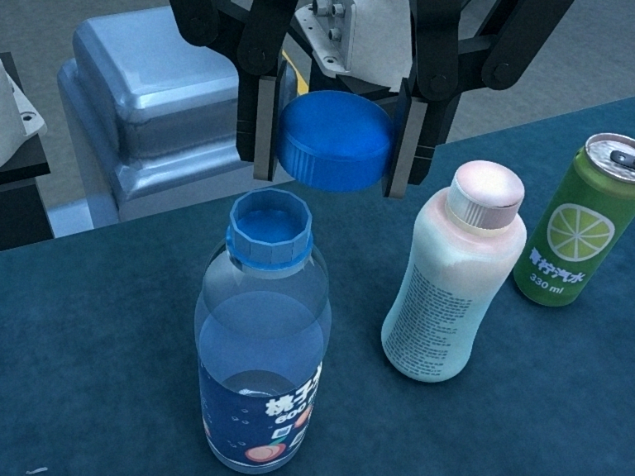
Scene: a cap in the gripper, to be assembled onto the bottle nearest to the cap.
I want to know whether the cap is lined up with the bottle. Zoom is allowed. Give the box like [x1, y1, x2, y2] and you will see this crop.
[170, 50, 510, 390]
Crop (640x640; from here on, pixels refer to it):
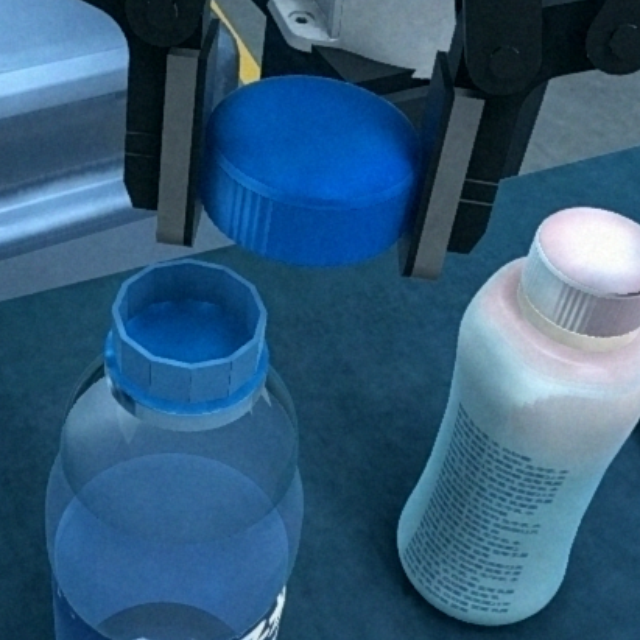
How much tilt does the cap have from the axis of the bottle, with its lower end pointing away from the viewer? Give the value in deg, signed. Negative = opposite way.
-1.1
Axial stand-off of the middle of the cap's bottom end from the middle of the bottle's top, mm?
42.2 mm
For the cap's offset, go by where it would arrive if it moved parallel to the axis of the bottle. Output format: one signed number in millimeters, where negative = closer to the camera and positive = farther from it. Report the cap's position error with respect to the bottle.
-8.5
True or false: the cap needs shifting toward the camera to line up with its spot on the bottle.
False
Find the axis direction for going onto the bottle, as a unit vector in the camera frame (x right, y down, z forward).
[-0.10, 0.68, 0.73]
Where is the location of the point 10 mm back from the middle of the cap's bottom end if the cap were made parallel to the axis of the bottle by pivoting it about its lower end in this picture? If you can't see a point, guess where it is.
[311, 155]
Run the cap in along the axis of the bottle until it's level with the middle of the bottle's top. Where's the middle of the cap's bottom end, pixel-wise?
[281, 349]
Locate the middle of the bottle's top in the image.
[190, 311]
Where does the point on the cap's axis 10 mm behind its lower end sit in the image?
[312, 154]
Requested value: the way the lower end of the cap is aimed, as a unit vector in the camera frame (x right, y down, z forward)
[-0.11, 0.69, 0.71]
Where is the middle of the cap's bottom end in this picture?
[305, 197]
